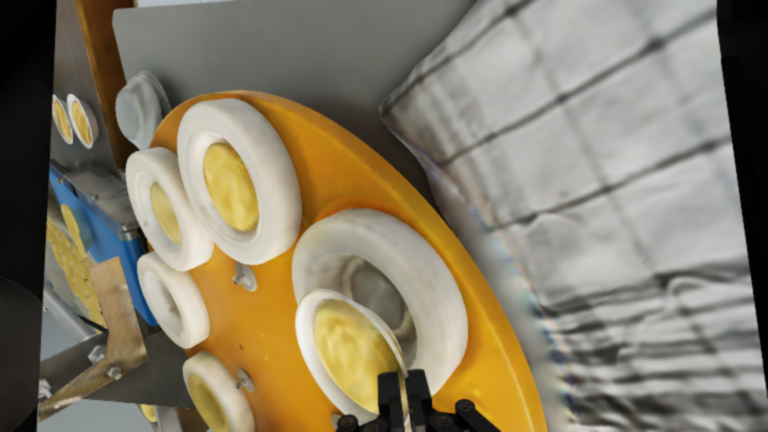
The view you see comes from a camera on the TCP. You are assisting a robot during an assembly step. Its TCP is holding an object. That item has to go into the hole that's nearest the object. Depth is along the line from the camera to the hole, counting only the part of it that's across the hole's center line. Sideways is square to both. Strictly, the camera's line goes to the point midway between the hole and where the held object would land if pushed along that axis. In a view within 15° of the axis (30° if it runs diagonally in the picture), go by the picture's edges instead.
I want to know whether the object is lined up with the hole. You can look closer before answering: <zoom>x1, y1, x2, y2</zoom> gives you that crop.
<zoom>210, 142, 500, 432</zoom>
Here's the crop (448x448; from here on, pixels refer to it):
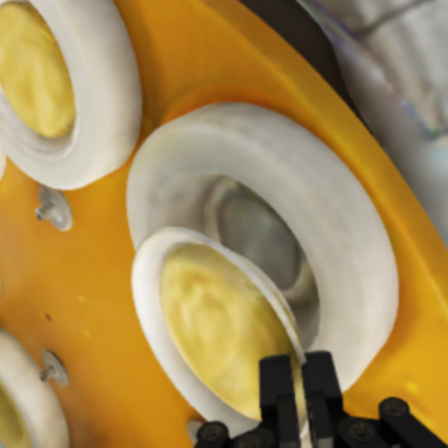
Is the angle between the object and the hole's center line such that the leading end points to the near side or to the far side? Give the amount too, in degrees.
Near side, 1 degree
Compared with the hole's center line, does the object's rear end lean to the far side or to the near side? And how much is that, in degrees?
Far side, 1 degree
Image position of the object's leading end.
(242, 314)
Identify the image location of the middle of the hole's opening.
(230, 269)
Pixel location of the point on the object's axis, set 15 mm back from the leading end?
(210, 341)
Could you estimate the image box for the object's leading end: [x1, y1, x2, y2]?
[189, 244, 304, 382]
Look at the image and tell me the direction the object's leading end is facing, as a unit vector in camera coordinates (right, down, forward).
[0.63, -0.31, 0.71]
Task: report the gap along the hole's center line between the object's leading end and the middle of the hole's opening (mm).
5.0 mm
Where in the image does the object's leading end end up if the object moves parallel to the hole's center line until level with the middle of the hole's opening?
(252, 305)
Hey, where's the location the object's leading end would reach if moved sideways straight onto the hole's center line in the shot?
(220, 277)
